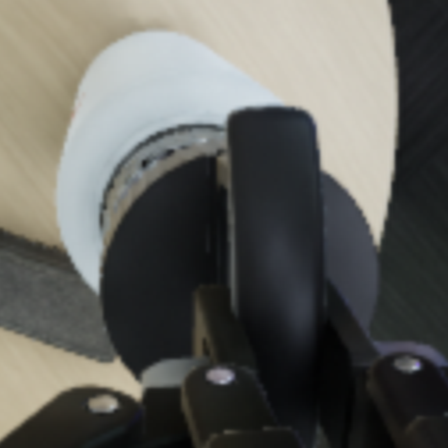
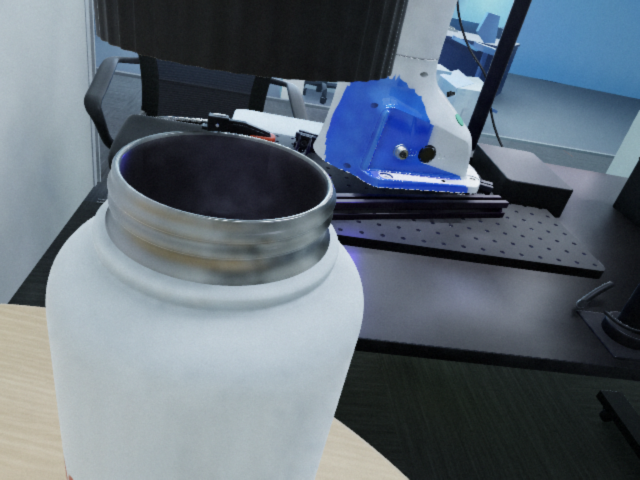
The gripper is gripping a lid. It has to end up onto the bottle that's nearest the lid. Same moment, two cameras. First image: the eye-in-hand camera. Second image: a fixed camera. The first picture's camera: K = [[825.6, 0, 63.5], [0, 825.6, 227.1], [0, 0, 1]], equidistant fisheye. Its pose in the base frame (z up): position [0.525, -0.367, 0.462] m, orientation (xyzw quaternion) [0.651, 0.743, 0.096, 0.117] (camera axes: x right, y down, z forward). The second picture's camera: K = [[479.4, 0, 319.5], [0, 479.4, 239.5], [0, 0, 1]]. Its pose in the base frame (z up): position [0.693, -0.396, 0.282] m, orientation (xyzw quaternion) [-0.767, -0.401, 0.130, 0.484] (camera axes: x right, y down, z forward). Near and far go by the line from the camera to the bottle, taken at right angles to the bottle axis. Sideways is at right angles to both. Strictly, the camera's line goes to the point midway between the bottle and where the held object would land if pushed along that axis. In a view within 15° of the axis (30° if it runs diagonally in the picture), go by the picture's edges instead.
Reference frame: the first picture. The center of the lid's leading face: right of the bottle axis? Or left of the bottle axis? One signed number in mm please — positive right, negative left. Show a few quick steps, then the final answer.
Leading end at (231, 266), bottle at (203, 234)
Gap along the axis ≈ 29.8 mm
Pushed straight on, it lands at (216, 232)
Its miss has a component of 13.8 px right
Scale that way ≈ 3.38 px/mm
Offset = 13.8 / 3.38 = 4.1 mm
Answer: 4.1

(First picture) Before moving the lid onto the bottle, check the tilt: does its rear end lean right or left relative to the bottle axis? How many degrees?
Right, 2 degrees

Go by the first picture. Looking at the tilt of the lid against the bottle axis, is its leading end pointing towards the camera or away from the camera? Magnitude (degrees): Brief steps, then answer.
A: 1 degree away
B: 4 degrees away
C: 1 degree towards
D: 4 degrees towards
If it were straight, the lid would be seen about 22° from end-on
It's seen about 18° from end-on
Its rear end leans 22 - 18 = 4° towards the camera, so its leading end points away from the camera
Answer: B

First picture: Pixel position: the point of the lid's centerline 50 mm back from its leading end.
(266, 335)

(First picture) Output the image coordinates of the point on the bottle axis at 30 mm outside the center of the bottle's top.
(215, 269)

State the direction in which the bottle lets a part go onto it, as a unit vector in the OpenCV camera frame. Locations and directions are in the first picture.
[0.05, -0.30, 0.95]

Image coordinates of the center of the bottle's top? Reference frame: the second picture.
(229, 168)

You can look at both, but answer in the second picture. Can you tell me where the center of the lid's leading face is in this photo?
(251, 50)

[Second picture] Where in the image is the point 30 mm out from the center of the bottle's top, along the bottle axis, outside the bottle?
(241, 50)

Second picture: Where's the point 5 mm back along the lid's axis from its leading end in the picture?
(253, 28)

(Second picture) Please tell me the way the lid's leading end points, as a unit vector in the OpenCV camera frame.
[-0.14, 0.88, 0.46]

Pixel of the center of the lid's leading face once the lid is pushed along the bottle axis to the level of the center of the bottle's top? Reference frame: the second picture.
(238, 164)

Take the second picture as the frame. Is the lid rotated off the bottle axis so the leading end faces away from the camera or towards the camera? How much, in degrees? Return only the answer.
Towards, 3 degrees

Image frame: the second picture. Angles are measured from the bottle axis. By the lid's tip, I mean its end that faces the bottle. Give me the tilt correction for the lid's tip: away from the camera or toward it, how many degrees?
Away from the camera, 3°
